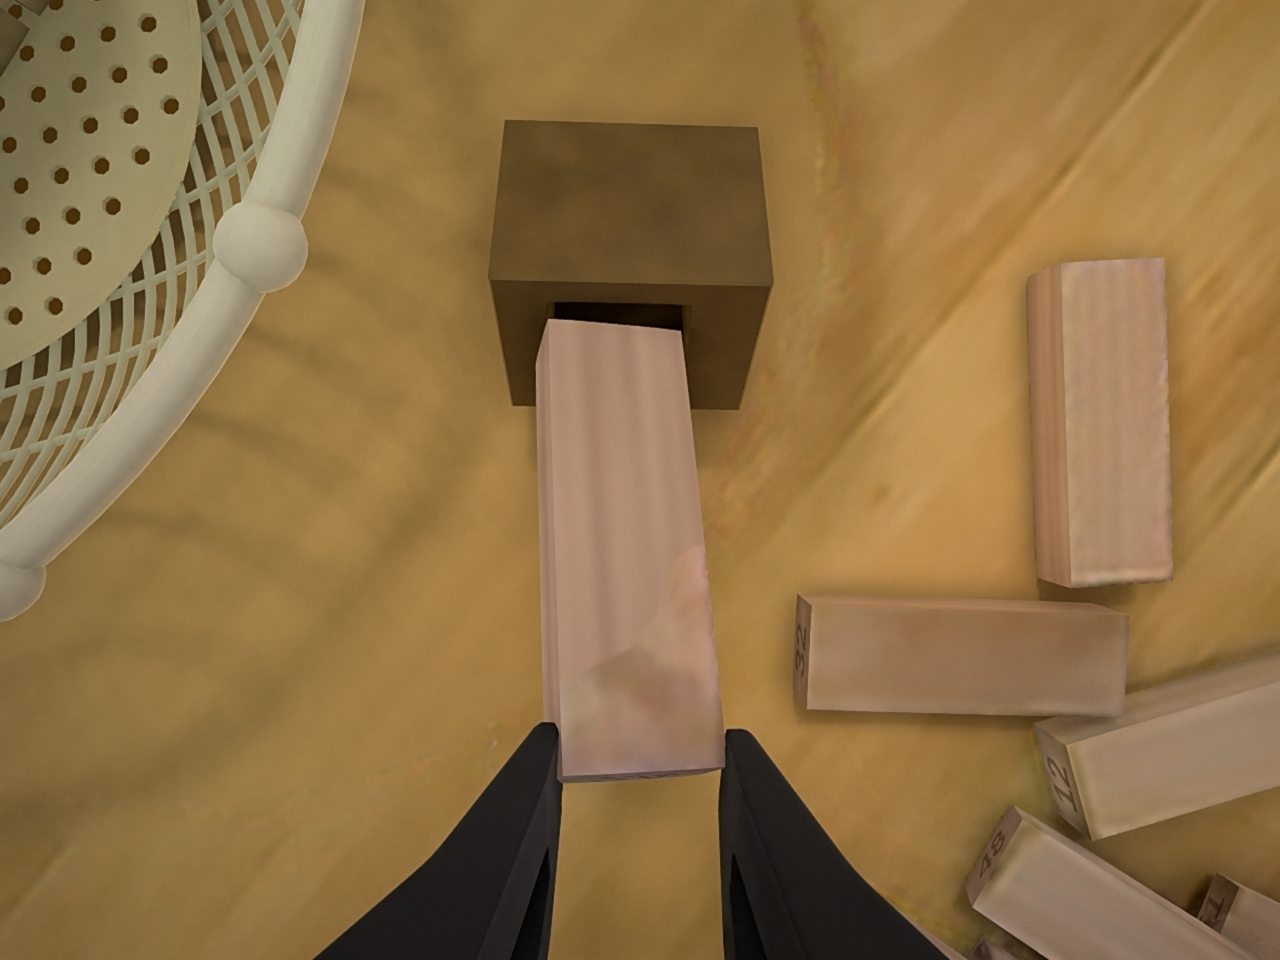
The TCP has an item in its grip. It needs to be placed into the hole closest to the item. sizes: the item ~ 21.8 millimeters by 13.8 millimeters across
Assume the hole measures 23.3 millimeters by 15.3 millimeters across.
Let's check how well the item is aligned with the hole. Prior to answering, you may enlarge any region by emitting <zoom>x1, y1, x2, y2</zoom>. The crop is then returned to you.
<zoom>210, 180, 990, 960</zoom>
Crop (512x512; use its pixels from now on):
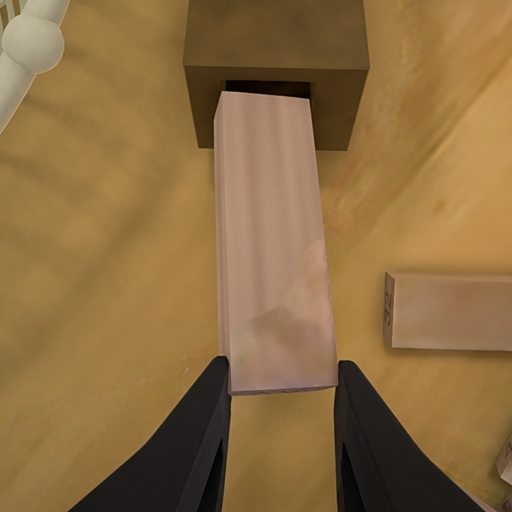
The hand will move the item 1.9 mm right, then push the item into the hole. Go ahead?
No. Swing the item's back end 4 degrees left and 4 degrees to the near side, pivoting on its leading end. Roll it 13 degrees counterclockwise, as seen from its back end. Then make that move, and guide it straight in.
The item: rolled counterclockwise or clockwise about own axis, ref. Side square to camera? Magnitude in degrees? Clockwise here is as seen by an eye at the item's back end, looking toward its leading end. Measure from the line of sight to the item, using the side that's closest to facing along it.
15 degrees clockwise
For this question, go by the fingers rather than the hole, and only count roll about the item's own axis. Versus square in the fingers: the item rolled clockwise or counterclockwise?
Clockwise
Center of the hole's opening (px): (268, 100)
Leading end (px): (260, 109)
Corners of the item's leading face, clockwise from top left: (221, 89), (309, 97), (294, 126), (213, 120)
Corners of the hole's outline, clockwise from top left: (219, 79), (317, 81), (311, 119), (223, 118)
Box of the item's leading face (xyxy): [213, 89, 309, 126]
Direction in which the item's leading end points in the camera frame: [-0.07, -0.92, 0.40]
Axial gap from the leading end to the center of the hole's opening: 2.7 mm
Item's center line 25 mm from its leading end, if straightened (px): (258, 198)
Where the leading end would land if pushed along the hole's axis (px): (260, 100)
